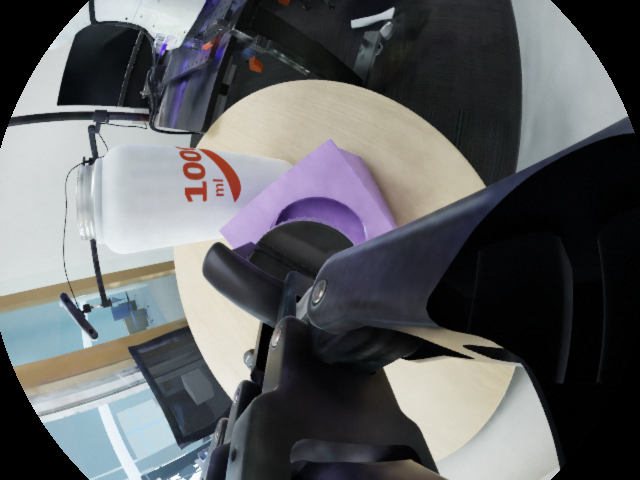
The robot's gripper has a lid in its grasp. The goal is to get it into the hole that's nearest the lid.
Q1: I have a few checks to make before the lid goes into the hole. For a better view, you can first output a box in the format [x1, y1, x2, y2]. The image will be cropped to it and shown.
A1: [190, 170, 380, 360]
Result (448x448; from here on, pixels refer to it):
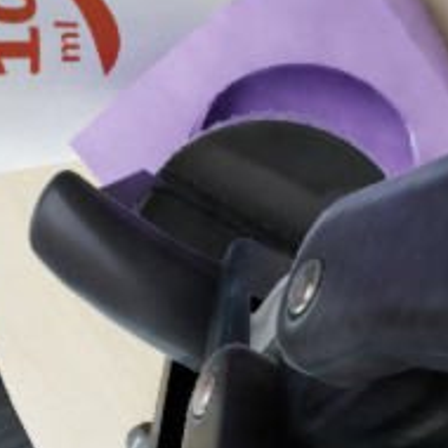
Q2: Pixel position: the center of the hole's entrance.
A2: (300, 185)
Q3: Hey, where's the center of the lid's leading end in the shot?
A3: (275, 236)
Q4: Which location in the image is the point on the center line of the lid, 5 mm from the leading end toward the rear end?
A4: (274, 242)
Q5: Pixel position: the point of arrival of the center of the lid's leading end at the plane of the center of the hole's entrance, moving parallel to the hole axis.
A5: (280, 215)
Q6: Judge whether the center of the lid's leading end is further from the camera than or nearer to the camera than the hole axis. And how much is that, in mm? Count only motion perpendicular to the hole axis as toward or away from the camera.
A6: further, 10.5 mm
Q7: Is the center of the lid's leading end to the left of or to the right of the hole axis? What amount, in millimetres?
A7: left, 3.9 mm
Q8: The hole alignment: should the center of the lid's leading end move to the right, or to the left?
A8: right
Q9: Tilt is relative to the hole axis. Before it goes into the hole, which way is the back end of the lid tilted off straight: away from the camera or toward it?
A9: The back end is tilted 6° toward the camera.
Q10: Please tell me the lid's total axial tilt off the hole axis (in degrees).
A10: 6°
